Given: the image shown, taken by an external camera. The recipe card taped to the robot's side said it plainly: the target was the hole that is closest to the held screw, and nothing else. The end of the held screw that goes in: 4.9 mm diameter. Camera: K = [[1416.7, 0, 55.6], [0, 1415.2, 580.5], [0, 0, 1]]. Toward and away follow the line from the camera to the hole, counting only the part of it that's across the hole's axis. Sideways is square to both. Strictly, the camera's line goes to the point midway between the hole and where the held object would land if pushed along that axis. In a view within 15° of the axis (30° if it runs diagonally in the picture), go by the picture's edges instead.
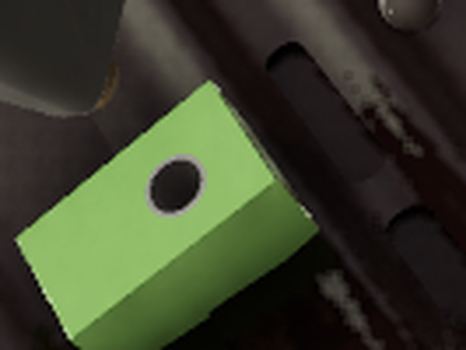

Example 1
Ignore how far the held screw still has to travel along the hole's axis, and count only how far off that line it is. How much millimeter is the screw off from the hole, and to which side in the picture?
1 mm to the right

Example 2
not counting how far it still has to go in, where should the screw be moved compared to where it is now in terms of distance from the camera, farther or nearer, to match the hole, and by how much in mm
nearer, 1 mm

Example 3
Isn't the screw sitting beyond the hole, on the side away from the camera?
Yes

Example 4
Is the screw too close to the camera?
No.
